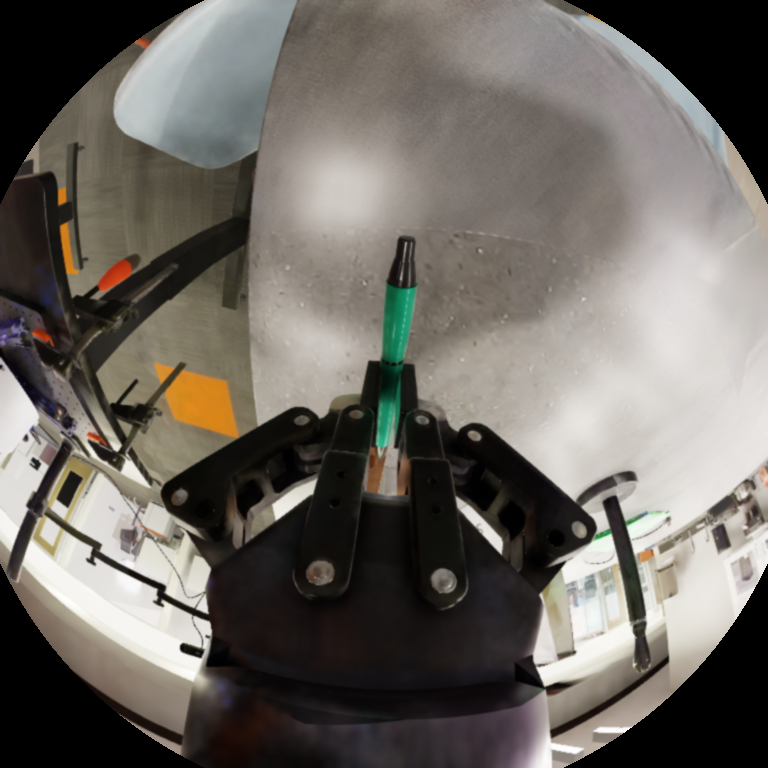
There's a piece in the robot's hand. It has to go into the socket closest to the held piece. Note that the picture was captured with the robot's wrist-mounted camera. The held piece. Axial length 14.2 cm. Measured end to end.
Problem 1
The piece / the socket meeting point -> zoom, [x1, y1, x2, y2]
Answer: [330, 410, 430, 510]
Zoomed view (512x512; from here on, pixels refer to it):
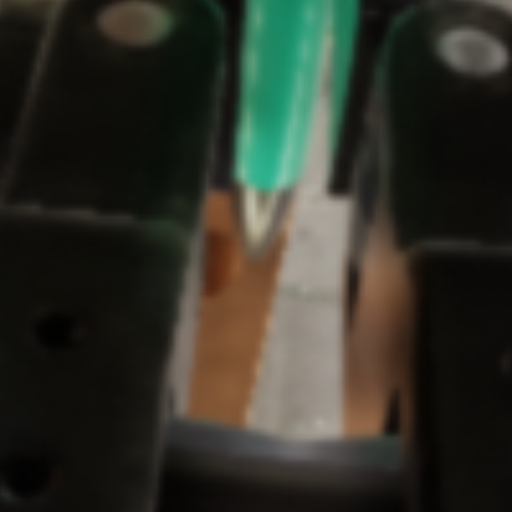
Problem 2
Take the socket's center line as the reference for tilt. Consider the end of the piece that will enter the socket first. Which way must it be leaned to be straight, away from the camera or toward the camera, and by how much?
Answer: Toward the camera, 1.9°
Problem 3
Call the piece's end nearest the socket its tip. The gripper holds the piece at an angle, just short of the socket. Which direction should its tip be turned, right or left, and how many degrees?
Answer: Left, 1.7 degrees
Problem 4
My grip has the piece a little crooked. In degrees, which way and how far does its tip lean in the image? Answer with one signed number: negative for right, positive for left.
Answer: -1.7°
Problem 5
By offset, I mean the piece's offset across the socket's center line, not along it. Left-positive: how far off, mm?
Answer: -7 mm
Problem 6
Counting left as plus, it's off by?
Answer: -7 mm
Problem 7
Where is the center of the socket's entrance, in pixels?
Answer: (201, 262)
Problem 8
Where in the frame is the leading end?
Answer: (253, 249)
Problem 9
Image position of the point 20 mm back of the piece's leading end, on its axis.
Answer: (264, 165)
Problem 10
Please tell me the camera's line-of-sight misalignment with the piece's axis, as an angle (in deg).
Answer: 30.8
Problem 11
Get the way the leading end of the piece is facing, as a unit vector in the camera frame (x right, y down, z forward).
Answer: [-0.08, 0.71, 0.70]
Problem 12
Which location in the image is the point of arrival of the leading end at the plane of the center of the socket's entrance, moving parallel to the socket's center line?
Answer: (246, 286)
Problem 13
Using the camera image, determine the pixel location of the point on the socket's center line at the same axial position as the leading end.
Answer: (206, 224)
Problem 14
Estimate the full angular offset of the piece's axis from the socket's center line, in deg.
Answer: 2.5
